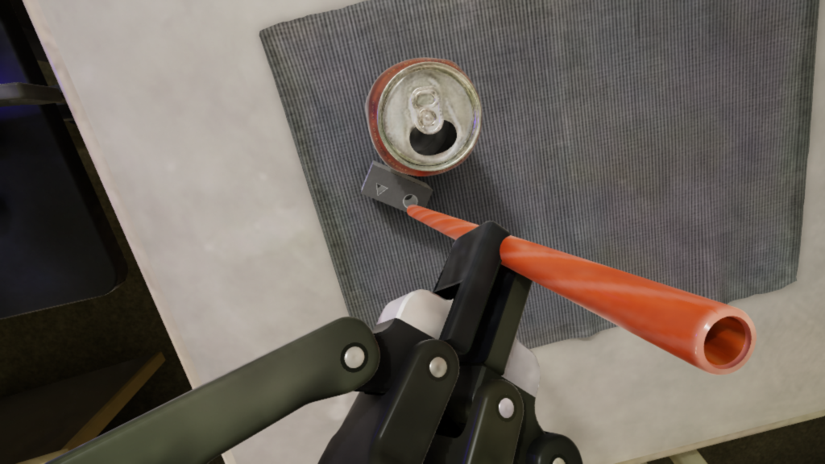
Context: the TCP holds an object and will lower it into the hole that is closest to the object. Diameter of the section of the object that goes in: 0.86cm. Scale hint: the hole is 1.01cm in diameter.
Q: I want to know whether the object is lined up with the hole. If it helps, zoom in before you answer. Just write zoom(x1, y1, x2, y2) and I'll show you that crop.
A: zoom(370, 170, 470, 270)
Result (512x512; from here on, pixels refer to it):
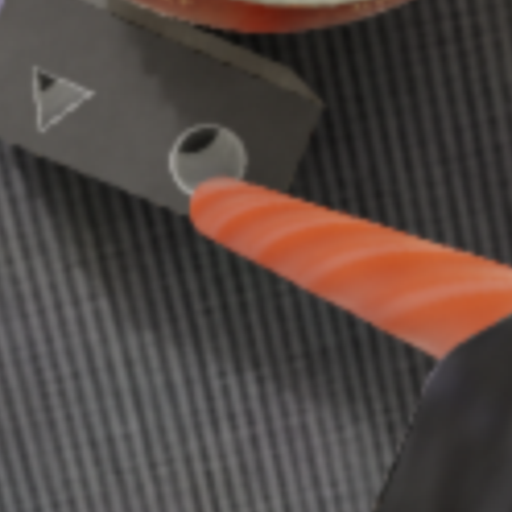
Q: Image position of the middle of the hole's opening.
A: (208, 161)
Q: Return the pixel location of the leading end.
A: (220, 207)
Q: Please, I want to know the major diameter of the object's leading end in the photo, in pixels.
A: 63 px
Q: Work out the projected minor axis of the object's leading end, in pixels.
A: 62 px
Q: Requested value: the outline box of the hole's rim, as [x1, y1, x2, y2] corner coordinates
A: [174, 128, 242, 195]
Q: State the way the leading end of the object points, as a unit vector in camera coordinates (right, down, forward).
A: [-0.16, -0.12, 0.98]
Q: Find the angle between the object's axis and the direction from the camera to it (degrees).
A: 10 deg
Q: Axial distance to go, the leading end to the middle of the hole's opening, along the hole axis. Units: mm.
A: Can't tell exactly from nearly end-on: about 0 to 30 mm. A side view would help.
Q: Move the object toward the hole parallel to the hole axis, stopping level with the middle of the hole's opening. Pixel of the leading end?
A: (204, 173)
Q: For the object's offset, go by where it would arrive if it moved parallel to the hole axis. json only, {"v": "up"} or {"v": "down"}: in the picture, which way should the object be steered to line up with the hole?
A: {"v": "up"}
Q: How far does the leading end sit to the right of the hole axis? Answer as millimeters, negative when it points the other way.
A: -0.6
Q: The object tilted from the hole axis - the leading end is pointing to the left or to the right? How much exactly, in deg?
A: left, 4 deg
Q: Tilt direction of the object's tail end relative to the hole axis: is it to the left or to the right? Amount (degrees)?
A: right, 4 deg
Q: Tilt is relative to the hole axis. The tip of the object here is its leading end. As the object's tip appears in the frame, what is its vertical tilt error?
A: Tip tilted down
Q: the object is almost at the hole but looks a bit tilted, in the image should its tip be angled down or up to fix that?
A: its tip should be angled up.
